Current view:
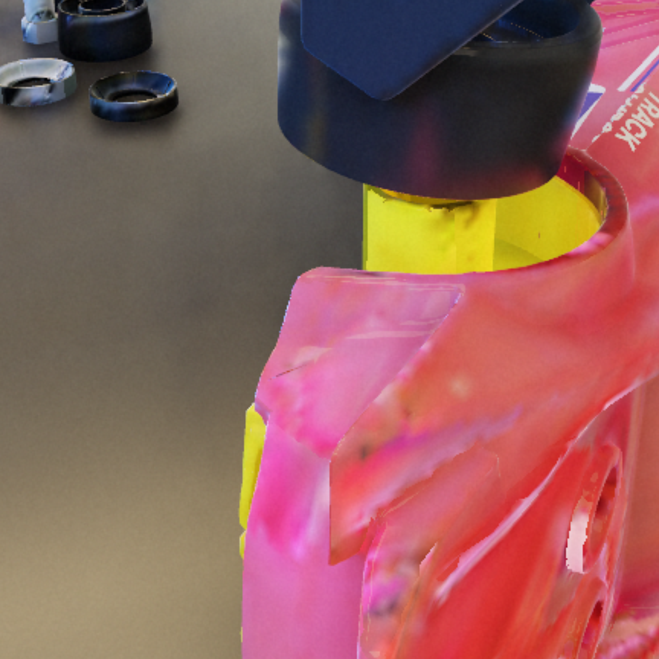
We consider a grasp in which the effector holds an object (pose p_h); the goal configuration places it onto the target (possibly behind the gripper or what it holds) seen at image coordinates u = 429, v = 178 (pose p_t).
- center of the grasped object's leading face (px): (416, 133)
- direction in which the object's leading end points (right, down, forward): [-0.09, 0.91, 0.40]
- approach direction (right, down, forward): [0.05, 0.92, 0.38]
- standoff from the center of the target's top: 4.3 mm
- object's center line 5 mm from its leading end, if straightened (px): (417, 104)
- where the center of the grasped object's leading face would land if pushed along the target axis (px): (416, 158)
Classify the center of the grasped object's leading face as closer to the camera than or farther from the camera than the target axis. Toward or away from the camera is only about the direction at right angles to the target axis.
farther
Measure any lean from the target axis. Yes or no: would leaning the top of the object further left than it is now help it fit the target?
yes
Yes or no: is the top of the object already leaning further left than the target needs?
no
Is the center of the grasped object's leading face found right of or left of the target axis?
left
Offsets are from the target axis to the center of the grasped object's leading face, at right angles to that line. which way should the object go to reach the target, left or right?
right
